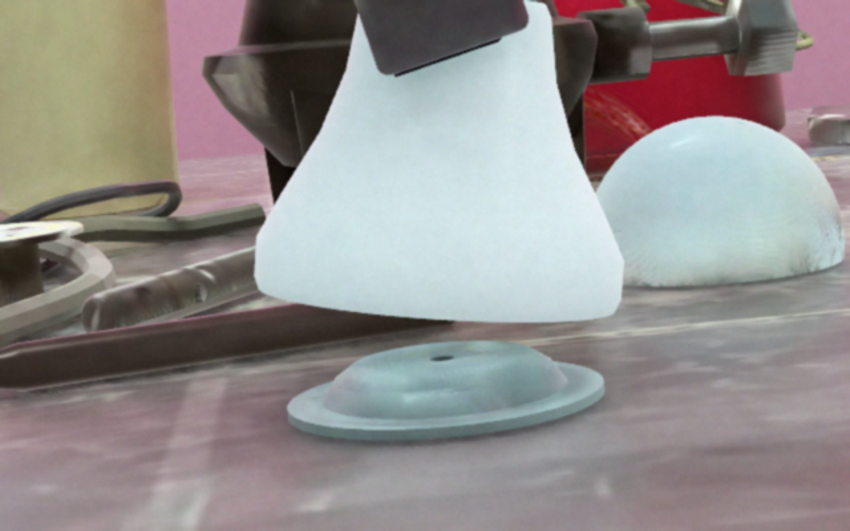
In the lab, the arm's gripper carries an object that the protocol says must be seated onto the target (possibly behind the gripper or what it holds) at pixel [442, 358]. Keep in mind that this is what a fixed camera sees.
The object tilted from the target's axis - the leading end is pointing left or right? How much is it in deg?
Left, 8.9°
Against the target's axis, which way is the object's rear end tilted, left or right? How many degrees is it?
Right, 8.9°
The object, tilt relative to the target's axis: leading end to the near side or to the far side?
Near side
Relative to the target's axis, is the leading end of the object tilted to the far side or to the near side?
Near side
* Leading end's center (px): [436, 297]
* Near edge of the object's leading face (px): [440, 320]
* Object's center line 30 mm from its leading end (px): [449, 108]
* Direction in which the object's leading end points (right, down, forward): [-0.06, 0.99, 0.09]
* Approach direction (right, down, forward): [0.09, 0.99, 0.14]
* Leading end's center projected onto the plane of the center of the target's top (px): [442, 358]
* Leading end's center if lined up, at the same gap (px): [436, 297]
